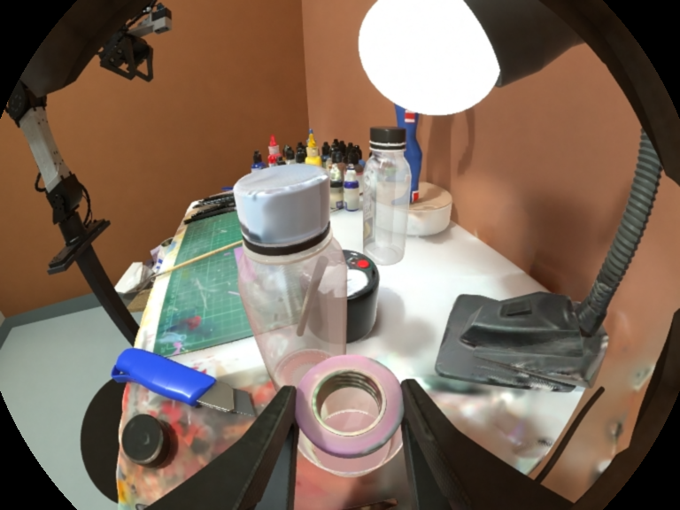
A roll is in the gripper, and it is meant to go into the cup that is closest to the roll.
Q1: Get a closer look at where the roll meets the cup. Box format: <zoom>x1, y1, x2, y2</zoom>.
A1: <zoom>230, 280, 460, 510</zoom>
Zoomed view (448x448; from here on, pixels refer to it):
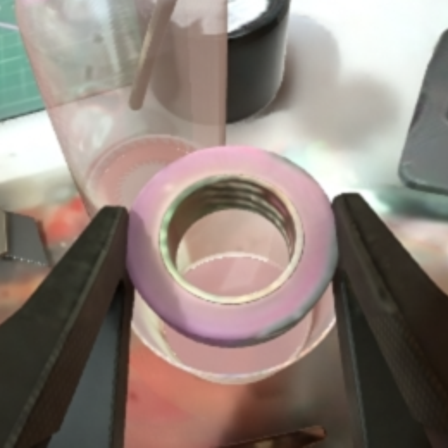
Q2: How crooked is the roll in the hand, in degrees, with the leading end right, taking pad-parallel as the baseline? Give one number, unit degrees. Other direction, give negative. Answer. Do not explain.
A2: 0
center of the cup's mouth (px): [232, 267]
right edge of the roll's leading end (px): [327, 251]
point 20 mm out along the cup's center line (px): [231, 236]
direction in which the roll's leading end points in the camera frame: [0.04, 0.78, 0.62]
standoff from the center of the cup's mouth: 5.6 mm
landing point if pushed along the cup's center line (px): [232, 266]
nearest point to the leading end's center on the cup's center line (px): [232, 260]
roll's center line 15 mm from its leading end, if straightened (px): [231, 234]
